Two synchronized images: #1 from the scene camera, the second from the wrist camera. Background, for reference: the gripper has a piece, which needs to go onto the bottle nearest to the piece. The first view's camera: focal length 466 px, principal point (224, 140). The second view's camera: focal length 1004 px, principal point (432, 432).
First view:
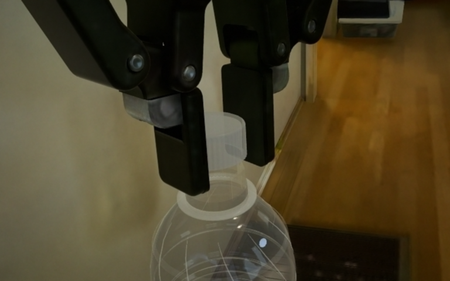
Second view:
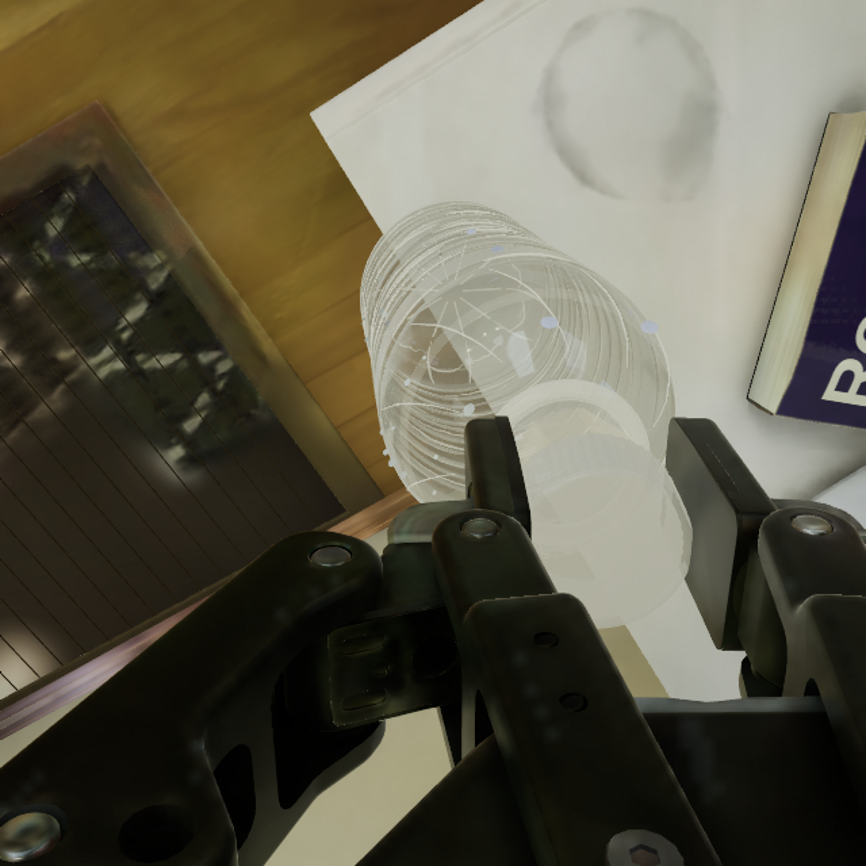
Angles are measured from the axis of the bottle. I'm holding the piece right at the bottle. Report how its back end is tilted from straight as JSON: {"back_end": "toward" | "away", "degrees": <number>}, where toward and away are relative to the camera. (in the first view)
{"back_end": "away", "degrees": 6.8}

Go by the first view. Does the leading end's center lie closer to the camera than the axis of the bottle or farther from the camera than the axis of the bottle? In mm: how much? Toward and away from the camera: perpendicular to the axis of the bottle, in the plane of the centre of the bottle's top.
1 mm farther

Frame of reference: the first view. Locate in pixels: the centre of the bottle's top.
(214, 166)

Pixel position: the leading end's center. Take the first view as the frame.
(209, 155)

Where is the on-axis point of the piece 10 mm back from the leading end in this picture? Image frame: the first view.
(207, 131)

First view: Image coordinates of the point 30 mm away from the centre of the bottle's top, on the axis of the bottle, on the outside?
(208, 95)

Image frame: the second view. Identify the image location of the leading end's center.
(589, 513)

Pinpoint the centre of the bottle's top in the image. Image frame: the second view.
(581, 491)

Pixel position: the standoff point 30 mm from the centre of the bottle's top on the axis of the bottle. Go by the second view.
(632, 569)

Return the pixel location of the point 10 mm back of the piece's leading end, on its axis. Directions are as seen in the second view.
(598, 542)

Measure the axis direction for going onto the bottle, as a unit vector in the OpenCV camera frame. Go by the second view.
[-0.10, -0.32, 0.94]

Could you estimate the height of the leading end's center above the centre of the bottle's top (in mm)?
5

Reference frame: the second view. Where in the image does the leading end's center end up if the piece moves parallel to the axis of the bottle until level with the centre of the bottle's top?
(582, 502)

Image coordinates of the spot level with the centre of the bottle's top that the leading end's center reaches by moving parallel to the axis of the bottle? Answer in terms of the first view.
(210, 165)

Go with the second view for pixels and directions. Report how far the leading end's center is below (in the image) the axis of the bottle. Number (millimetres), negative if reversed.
2

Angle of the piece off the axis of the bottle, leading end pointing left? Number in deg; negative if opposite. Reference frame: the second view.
-5.6

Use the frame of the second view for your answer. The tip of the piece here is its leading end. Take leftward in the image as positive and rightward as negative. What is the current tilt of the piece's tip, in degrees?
-5.6°
